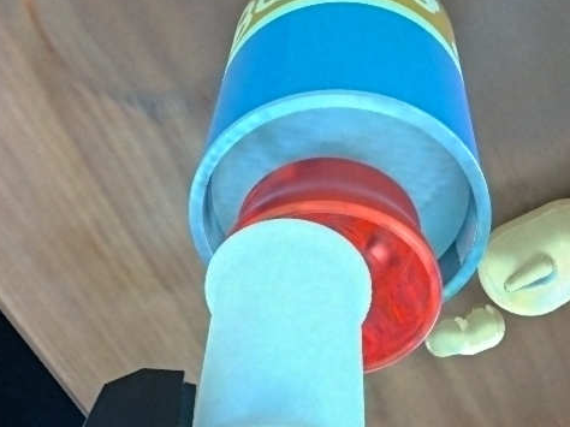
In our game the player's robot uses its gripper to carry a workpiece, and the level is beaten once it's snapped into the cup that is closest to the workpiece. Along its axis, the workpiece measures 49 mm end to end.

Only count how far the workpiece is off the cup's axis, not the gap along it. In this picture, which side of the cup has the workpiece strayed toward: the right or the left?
It has strayed toward the left.
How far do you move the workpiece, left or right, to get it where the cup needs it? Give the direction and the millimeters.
7.1 mm right
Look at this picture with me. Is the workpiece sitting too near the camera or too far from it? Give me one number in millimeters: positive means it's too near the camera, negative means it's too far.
+18.0 mm
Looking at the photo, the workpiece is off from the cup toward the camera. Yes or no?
Yes
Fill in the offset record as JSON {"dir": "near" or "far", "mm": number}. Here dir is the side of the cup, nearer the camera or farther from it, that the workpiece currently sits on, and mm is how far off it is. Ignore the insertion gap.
{"dir": "near", "mm": 18.0}
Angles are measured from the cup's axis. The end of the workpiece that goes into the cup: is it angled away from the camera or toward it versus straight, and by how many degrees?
Away from the camera, 4°
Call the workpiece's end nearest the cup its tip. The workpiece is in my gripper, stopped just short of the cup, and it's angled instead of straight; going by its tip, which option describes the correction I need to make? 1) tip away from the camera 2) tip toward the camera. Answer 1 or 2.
2
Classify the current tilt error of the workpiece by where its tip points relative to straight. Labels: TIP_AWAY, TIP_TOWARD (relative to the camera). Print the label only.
TIP_AWAY
